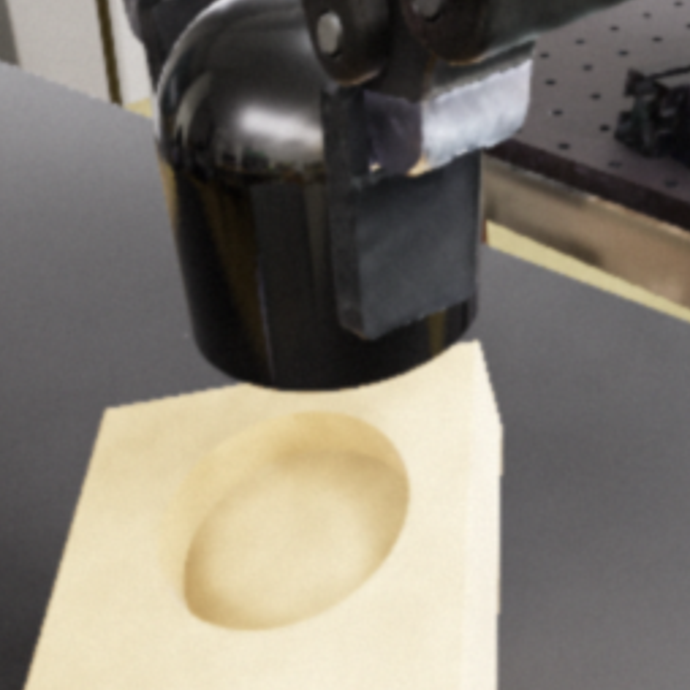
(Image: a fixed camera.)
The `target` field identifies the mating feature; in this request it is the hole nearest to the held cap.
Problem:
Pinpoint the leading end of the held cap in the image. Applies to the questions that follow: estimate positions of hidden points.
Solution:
x=332, y=304

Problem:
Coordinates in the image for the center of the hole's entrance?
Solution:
x=277, y=514

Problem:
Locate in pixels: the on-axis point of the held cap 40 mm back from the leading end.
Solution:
x=311, y=77

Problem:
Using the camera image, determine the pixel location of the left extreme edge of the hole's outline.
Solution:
x=160, y=573

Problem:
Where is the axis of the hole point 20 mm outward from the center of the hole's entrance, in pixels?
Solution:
x=240, y=453

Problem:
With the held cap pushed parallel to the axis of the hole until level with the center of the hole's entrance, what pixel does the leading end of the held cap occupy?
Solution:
x=377, y=414

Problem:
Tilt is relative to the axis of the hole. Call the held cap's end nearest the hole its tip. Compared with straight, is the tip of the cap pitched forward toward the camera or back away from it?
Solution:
The tip is pitched forward toward the camera.

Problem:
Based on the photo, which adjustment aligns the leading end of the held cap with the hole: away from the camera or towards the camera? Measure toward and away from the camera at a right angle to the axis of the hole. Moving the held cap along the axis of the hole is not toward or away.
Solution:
towards

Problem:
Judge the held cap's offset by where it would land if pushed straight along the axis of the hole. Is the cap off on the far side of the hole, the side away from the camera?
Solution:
Yes

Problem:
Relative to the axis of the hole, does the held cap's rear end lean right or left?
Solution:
right

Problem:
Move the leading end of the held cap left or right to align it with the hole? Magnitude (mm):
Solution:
left, 27.5 mm

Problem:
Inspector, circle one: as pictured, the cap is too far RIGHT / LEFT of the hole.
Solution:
Right
